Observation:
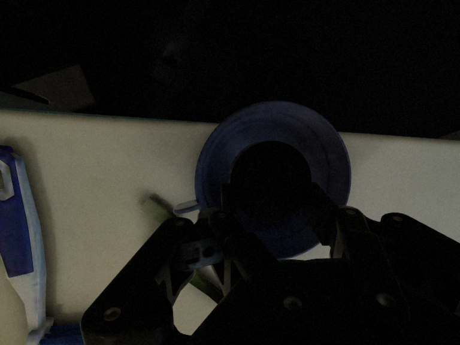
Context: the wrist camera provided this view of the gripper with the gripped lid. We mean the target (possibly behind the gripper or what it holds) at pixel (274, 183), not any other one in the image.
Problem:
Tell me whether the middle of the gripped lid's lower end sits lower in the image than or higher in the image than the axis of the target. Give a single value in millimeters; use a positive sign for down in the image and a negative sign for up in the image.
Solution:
-4

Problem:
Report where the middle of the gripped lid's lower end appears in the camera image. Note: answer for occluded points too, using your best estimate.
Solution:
(266, 178)

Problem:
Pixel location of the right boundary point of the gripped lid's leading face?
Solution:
(303, 178)

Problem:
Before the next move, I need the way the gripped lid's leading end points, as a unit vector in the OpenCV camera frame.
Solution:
[-0.07, -0.12, 0.99]

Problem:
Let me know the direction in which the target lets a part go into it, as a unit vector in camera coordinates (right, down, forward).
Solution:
[-0.06, -0.11, 0.99]

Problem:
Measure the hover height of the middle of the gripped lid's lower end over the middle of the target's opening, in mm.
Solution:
4

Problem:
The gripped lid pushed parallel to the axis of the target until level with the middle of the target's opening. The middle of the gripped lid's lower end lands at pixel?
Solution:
(265, 177)

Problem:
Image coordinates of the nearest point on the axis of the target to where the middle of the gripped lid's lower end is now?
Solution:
(276, 184)
